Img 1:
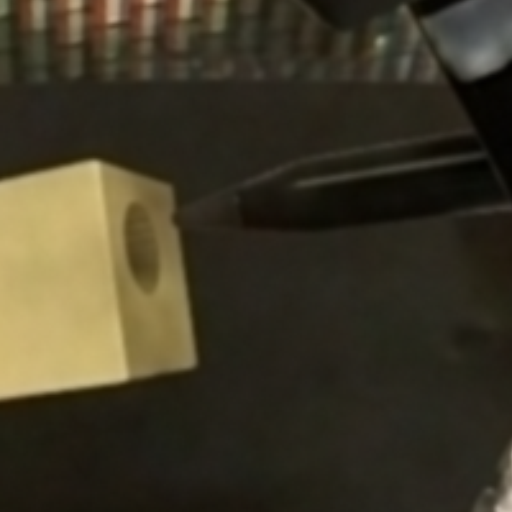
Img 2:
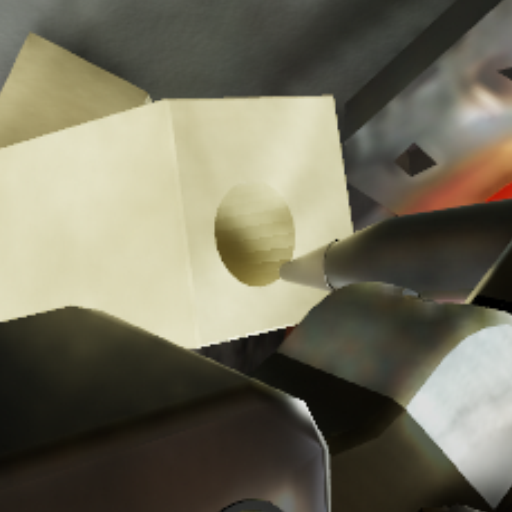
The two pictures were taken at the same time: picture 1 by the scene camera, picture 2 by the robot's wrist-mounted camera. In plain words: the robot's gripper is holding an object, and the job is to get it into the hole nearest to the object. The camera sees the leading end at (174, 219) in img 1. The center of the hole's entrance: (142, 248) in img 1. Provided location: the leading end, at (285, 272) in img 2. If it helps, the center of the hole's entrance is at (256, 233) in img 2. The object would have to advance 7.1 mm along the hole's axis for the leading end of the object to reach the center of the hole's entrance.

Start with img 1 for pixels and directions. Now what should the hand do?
Shift the object 3.1 mm down in the image and 5.0 mm farther from the camera. Then slide it straight in.
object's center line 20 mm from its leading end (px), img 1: (315, 195)
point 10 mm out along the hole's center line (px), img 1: (207, 236)
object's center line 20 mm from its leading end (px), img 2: (406, 260)
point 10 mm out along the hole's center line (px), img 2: (309, 225)
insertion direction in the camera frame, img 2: [-0.73, 0.18, 0.66]
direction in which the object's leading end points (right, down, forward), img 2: [-0.73, 0.17, 0.66]
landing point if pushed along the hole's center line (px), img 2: (247, 276)
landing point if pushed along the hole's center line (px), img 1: (126, 228)
